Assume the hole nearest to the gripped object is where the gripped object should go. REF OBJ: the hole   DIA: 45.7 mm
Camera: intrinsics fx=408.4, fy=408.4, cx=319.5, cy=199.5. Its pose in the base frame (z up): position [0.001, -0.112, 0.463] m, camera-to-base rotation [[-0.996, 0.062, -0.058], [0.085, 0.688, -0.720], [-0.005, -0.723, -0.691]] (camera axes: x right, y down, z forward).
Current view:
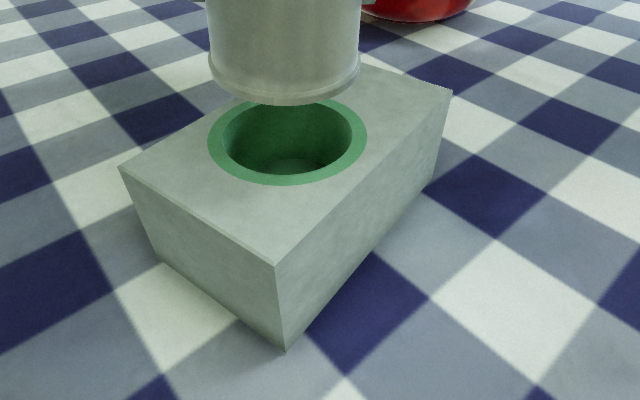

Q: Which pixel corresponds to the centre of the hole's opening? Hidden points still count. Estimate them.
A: (287, 133)

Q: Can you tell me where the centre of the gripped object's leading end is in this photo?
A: (285, 62)

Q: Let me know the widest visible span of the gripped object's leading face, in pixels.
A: 151

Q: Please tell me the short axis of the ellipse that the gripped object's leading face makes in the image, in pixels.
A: 79

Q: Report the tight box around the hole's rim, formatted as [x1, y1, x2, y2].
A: [222, 100, 352, 174]

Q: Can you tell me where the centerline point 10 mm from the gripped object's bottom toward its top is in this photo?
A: (284, 29)

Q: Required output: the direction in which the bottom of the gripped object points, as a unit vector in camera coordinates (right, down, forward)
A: [-0.04, 0.66, 0.75]

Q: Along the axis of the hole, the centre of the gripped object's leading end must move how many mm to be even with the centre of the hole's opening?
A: 27.7 mm

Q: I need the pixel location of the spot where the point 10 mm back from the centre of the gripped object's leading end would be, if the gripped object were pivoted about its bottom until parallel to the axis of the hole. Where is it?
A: (283, 28)

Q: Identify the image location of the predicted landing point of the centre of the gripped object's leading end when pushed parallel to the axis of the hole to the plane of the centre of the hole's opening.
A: (290, 138)

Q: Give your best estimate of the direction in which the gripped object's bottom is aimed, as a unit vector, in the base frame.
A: [0.04, -0.08, -1.00]

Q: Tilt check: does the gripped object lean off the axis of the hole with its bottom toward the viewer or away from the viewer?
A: away

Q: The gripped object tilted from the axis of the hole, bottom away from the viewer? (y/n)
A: yes

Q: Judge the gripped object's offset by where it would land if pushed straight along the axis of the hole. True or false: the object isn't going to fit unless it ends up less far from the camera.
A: False

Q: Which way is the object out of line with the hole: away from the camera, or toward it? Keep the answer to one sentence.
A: It is out of line toward the camera.

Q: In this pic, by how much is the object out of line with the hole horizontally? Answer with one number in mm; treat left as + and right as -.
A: -0.9 mm

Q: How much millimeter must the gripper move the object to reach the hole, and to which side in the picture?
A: 0.9 mm to the left

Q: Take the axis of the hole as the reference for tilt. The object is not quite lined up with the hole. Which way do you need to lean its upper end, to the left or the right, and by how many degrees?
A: To the left, 2°

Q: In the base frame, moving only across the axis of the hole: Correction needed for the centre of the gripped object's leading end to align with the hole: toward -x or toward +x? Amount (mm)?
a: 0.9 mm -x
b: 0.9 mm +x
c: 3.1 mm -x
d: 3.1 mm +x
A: b

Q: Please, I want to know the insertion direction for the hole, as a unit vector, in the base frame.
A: [0.00, 0.00, -1.00]
